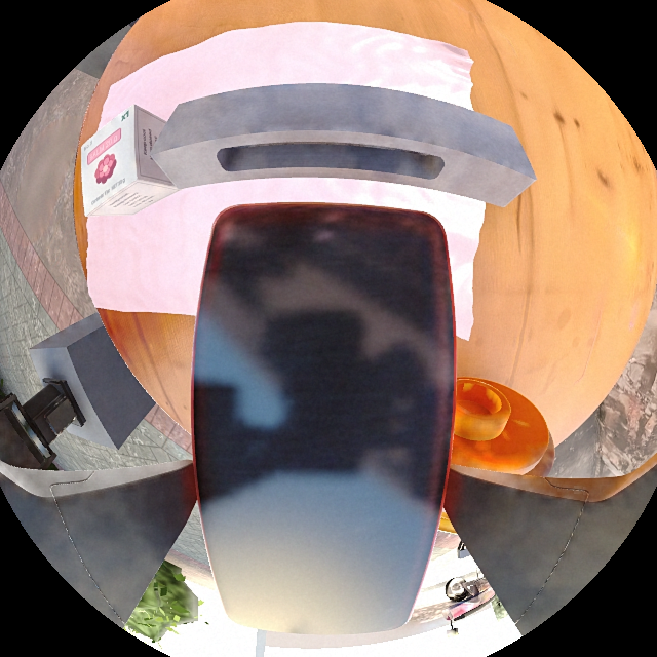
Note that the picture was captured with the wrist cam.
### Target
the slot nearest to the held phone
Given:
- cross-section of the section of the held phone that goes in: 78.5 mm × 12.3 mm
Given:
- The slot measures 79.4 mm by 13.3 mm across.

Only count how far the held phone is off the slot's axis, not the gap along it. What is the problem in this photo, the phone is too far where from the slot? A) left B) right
B
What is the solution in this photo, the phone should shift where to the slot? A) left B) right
A
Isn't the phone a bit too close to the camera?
No
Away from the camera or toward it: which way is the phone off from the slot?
away
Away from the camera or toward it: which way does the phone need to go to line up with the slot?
toward
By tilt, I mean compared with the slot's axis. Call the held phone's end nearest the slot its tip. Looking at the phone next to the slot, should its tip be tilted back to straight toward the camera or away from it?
Its tip should be tilted back toward the camera.
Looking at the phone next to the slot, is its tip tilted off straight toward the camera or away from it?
Its tip is tilted off away from the camera.
